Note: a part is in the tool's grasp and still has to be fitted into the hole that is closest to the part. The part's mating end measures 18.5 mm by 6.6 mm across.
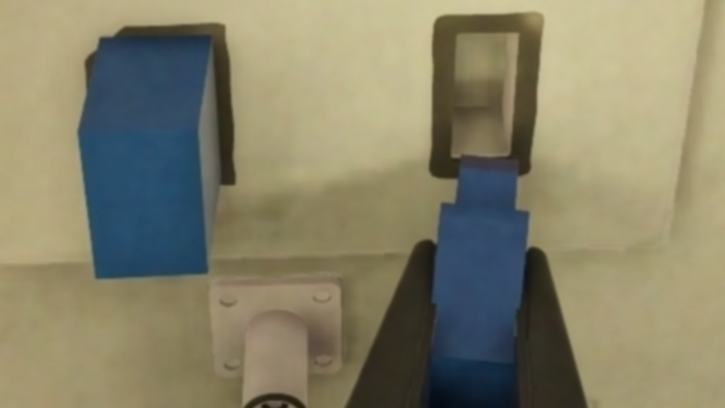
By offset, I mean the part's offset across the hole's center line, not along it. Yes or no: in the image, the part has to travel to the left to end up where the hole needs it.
No
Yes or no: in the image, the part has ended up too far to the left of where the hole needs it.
Yes
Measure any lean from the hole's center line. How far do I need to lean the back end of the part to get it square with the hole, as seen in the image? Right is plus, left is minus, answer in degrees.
9°
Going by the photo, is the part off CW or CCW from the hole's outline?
It's off 2° CW.
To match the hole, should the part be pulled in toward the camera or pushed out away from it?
Pulled in
